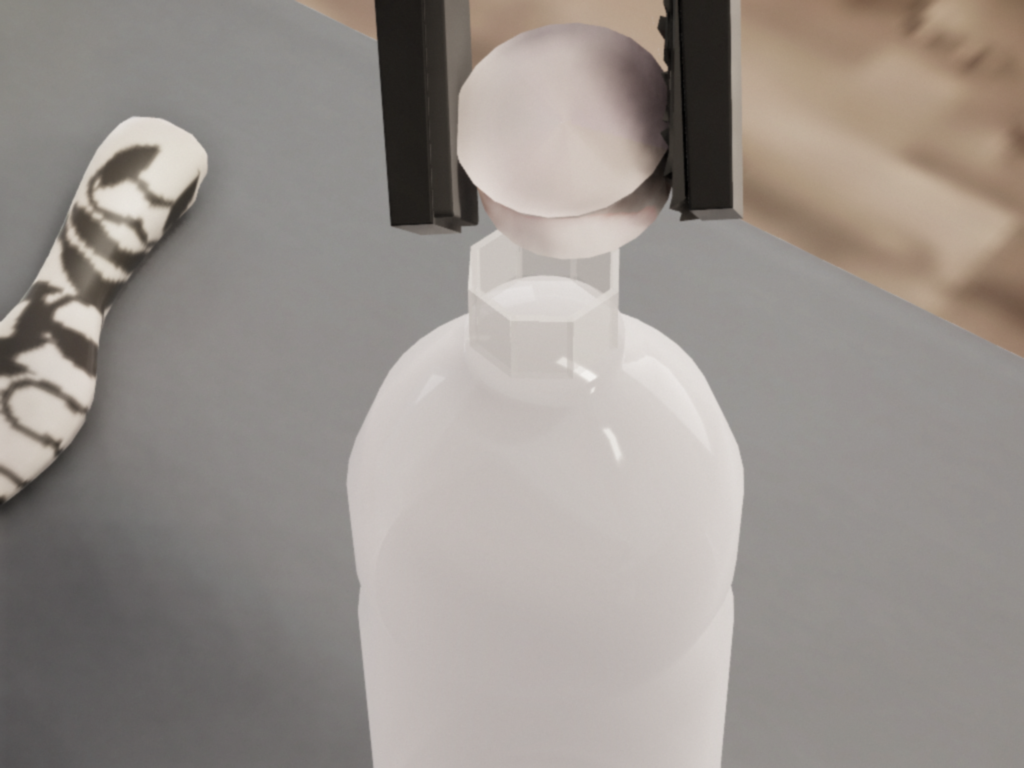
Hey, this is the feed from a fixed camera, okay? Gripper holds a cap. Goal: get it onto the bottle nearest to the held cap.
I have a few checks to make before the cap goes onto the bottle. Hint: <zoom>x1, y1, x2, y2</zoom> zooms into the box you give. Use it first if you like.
<zoom>340, 30, 710, 400</zoom>
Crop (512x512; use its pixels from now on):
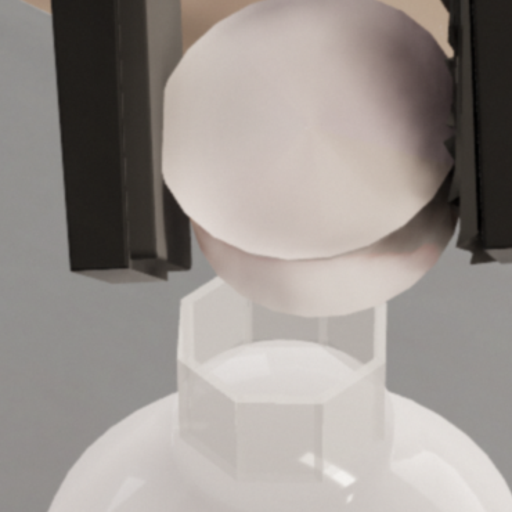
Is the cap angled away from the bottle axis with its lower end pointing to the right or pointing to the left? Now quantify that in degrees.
Right, 7 deg
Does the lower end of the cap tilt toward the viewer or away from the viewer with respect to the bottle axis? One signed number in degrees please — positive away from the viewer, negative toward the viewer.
+19
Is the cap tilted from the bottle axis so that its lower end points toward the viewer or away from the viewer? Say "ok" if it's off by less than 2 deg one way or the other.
Away
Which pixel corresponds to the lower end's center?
x=326, y=195
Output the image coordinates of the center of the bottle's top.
x=282, y=330
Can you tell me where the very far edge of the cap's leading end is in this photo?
x=320, y=78
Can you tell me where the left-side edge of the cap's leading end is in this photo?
x=190, y=204
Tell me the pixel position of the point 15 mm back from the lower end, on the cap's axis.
x=310, y=129
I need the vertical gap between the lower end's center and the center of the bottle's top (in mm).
21 mm
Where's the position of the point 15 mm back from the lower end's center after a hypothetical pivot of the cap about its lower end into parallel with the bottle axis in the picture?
x=327, y=95
